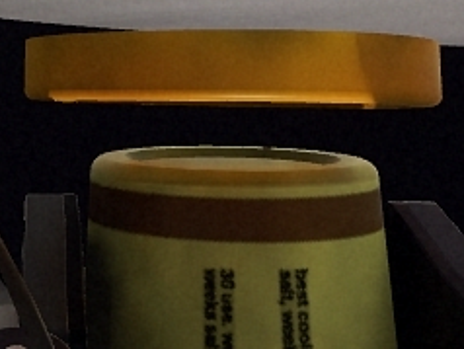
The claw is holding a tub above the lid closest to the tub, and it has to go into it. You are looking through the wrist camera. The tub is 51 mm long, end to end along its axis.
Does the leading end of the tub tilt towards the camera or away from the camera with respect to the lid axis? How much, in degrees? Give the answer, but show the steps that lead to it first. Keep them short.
If it were straight, the tub would be seen about 91° from end-on
It's seen about 95° from end-on
Its tail end leans 95 - 91 = 4° away from the camera, so its leading end points towards the camera
Final answer: 4° towards
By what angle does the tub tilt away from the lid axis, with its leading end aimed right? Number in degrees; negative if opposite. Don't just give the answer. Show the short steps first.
Leading end at [230, 156]
20 mm back along its center line: [235, 310]
If it were straight, that would be at [233, 312]
The difference has a component of 2.6 px right
At about 7.78 px/mm, that's 2.6 / 7.78 = 0.3 mm
Its tail end leans asin(0.3 / 20) = 1° that way, so its leading end points left
Final answer: -1
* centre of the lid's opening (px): [226, 102]
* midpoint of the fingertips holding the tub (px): [223, 254]
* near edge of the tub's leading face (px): [231, 171]
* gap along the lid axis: 6.9 mm
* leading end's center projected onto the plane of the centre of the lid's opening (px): [229, 104]
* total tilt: 4°
